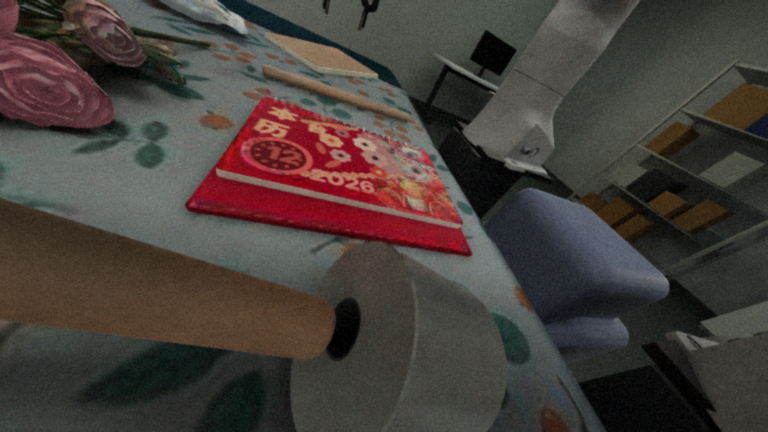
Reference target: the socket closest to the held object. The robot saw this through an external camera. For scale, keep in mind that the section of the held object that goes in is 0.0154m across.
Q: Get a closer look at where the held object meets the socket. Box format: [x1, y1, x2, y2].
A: [50, 52, 430, 432]
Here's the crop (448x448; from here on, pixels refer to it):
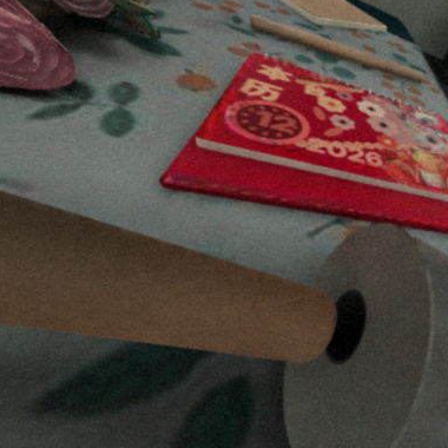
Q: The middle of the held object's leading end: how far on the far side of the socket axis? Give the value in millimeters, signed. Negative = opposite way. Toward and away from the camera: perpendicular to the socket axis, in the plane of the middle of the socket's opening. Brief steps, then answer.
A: Leading end at [326, 327], socket at [344, 324]
Gap along the axis ≈ 7.4 mm
Pushed straight in, it lands at [350, 333]
Its miss has a component of 8.4 px towards the camera
Scale that way ≈ 2.17 px/mm
Offset = 8.4 / 2.17 = 3.9 mm
=> -3.9
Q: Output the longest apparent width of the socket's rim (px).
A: 70 px
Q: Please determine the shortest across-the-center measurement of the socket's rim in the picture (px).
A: 35 px
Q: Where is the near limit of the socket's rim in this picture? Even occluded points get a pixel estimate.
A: [363, 328]
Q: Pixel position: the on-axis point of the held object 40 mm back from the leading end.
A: [119, 281]
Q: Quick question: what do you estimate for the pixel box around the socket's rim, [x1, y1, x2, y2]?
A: [325, 292, 364, 360]
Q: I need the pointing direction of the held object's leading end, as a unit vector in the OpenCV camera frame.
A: [0.70, 0.46, 0.54]
